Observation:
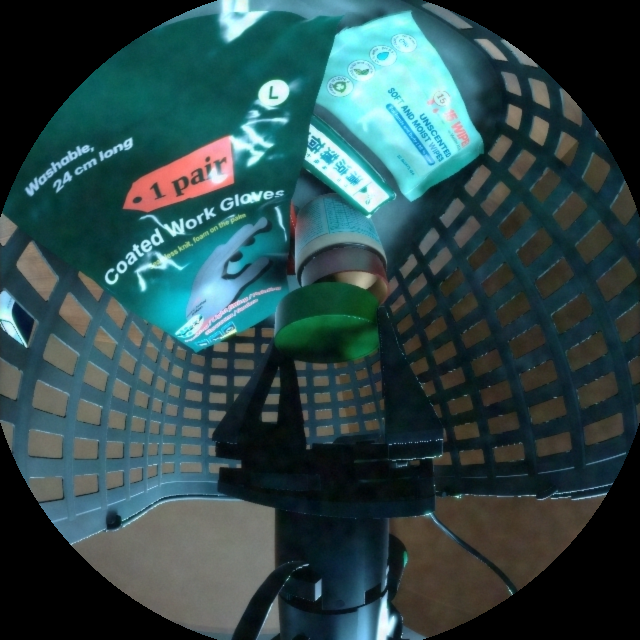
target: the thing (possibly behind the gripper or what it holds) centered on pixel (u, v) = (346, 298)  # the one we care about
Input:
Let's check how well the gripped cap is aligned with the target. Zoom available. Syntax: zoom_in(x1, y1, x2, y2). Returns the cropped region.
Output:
zoom_in(230, 190, 440, 400)
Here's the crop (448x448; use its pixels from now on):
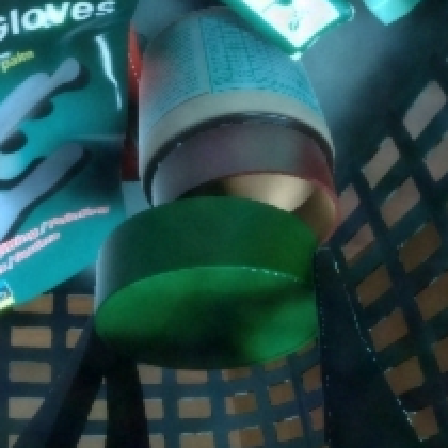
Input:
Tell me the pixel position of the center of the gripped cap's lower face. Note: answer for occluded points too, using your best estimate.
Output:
[209, 268]
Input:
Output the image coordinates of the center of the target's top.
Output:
[249, 231]
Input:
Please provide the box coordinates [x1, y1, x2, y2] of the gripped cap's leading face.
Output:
[97, 195, 319, 318]
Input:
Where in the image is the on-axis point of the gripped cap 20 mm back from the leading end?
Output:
[212, 328]
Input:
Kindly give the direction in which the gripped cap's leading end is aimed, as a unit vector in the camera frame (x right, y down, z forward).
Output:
[-0.03, -0.86, 0.52]
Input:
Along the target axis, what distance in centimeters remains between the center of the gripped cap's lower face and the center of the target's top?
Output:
1.16 cm
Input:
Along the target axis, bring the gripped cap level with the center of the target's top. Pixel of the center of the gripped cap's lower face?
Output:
[205, 236]
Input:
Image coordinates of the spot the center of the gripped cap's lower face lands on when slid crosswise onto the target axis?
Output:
[254, 263]
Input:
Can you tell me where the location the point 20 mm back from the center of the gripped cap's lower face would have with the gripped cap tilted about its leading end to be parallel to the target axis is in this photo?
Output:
[216, 330]
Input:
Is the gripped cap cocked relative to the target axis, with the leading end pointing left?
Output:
No
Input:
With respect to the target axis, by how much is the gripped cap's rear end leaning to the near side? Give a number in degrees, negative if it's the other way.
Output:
4
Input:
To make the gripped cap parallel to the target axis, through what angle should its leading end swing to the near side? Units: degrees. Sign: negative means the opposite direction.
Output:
4
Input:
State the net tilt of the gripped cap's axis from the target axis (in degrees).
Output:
5°
